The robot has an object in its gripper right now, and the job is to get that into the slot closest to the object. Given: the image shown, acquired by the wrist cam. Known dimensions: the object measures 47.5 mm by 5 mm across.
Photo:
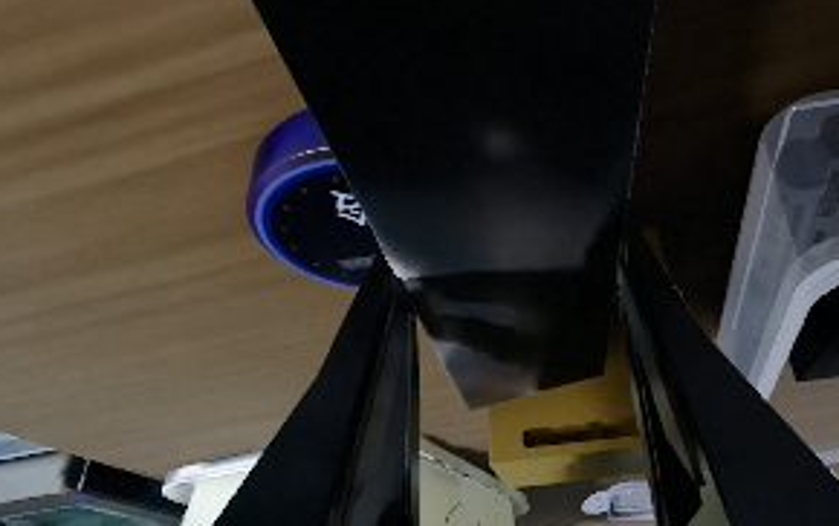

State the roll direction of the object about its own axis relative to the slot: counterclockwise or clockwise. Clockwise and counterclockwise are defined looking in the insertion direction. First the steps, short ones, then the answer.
Across its leading end, its midline runs from (465, 405) to (603, 368)
Matched to the slot, that would run from (464, 393) to (605, 380)
So it's rolled about 10° counterclockwise
Final answer: counterclockwise
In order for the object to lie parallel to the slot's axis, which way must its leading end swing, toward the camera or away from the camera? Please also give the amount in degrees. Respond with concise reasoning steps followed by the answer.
If it were straight, the object would be seen about 22° from end-on
It's seen about 17° from end-on
Its rear end leans 22 - 17 = 5° toward the camera, so its leading end points away from the camera
Final answer: toward, 5 degrees
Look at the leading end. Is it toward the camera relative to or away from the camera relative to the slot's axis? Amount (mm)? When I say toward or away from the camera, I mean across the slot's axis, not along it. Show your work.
Leading end at (535, 387), slot at (595, 430)
Gap along the axis ≈ 7.6 mm
Pushed straight in, it lands at (538, 395)
Its miss has a component of 51.8 px away from the camera
Scale that way ≈ 2.95 px/mm
Offset = 51.8 / 2.95 = 17.6 mm
Final answer: away, 17.6 mm
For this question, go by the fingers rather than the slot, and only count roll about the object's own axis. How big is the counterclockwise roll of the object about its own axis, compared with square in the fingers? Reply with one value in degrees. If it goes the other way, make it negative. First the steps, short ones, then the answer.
Across its leading end, its midline runs from (465, 405) to (603, 368)
Square in the fingers, that would run from (464, 393) to (605, 380)
So it's rolled about 10° counterclockwise
Final answer: 10
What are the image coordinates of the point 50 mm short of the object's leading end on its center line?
(526, 332)
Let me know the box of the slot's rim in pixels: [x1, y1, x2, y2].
[521, 412, 672, 448]
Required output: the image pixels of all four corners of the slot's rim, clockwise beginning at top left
(521, 429), (668, 412), (672, 431), (522, 448)
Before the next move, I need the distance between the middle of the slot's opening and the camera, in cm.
22.4 cm
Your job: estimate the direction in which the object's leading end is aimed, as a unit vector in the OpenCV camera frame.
[0.04, 0.52, 0.85]
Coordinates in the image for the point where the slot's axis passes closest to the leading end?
(594, 423)
